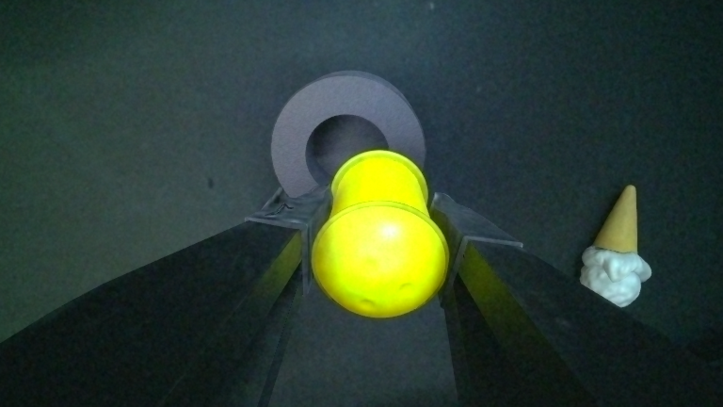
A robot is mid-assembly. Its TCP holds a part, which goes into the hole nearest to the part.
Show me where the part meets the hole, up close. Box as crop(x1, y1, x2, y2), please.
crop(240, 70, 500, 330)
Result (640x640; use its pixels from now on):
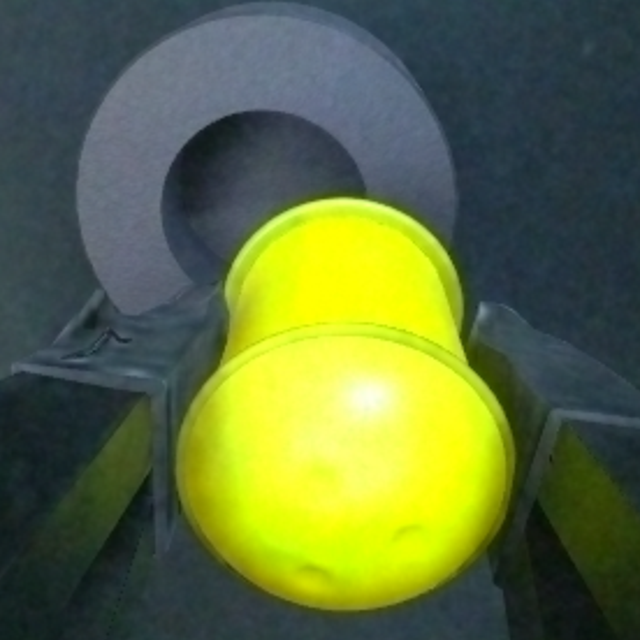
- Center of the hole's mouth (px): (264, 216)
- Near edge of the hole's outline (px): (273, 110)
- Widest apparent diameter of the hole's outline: 210 px
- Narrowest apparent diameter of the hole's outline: 200 px
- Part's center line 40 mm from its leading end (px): (343, 472)
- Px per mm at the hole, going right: 5.7
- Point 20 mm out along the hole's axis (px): (254, 255)
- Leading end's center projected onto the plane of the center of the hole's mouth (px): (340, 244)
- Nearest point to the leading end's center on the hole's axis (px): (248, 278)
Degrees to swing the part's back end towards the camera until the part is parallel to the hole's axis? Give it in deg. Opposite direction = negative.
-1
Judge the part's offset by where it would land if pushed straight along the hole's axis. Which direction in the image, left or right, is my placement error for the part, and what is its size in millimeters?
Right, 14 mm
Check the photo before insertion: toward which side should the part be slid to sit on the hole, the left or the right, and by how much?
The left, 14 mm
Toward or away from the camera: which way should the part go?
Toward the camera
